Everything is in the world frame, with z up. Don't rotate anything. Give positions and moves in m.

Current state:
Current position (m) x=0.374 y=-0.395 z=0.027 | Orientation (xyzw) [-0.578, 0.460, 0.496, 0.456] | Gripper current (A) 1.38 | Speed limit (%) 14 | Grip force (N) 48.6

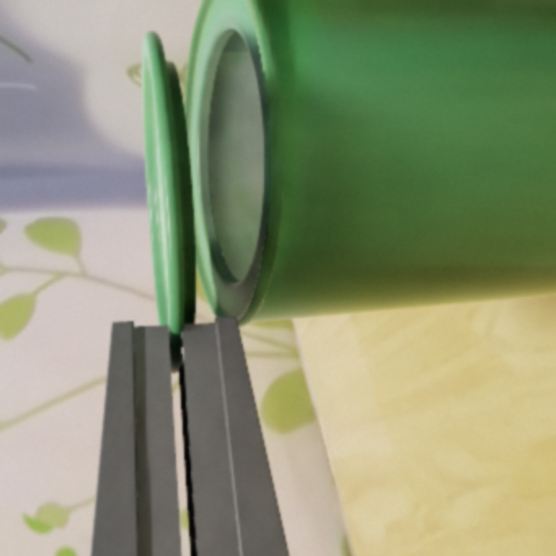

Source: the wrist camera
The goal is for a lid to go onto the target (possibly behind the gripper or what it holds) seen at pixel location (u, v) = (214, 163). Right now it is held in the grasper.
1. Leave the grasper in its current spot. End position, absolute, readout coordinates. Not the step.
x=0.374 y=-0.395 z=0.027
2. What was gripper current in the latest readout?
1.38 A
